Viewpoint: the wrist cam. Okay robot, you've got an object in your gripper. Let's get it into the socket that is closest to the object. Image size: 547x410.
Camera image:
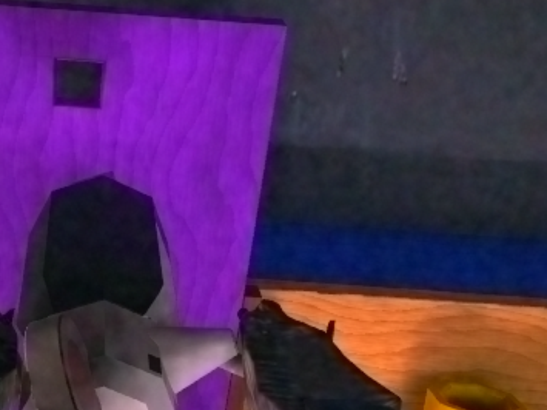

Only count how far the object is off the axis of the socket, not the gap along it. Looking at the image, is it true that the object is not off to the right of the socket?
No
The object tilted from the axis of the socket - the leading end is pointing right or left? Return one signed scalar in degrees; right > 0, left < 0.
-1
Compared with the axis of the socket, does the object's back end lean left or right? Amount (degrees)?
Right, 1°
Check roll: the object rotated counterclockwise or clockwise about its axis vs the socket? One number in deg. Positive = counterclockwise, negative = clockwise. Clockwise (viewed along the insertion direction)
23
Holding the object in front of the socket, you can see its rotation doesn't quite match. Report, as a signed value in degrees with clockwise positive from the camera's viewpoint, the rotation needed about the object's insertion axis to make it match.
+23 degrees
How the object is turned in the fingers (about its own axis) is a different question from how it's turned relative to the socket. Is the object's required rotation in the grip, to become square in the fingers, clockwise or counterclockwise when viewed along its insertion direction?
Clockwise
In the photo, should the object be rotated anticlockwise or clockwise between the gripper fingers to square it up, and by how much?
It should be rotated 18° clockwise between the fingers.
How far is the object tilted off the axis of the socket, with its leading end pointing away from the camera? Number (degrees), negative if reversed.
-1
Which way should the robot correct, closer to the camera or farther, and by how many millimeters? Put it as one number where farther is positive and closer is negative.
-15.4 mm
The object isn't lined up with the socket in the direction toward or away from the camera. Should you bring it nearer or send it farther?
Nearer
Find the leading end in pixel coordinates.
(98, 189)
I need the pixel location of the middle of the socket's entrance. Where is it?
(78, 84)
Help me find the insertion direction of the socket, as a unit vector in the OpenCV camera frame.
[0.02, -0.44, 0.90]
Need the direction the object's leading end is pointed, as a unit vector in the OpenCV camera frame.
[0.01, -0.45, 0.89]
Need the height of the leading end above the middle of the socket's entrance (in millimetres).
28.2 mm
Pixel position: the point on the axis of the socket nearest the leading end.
(75, 123)
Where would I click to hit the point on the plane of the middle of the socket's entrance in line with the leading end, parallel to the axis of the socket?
(99, 144)
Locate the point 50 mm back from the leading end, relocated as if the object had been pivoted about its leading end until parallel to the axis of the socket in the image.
(95, 302)
